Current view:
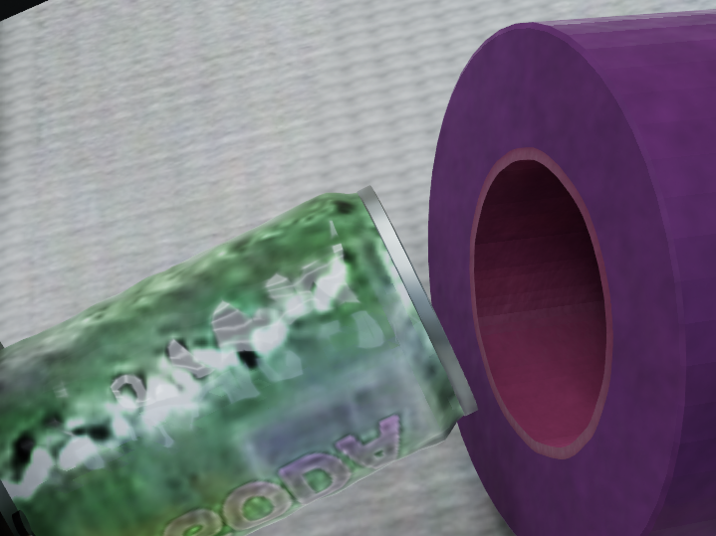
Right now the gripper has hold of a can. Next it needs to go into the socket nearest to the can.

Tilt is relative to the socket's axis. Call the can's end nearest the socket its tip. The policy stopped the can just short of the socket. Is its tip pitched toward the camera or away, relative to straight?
Its tip is pitched toward the camera.
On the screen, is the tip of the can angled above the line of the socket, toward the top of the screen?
Yes
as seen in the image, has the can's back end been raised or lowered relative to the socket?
it's been lowered.
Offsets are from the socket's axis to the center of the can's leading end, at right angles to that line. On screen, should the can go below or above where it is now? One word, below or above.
below
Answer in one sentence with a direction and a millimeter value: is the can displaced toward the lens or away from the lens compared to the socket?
It is displaced 2 mm toward the lens.
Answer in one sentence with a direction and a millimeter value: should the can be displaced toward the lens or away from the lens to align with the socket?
It should be displaced 2 mm away from the lens.
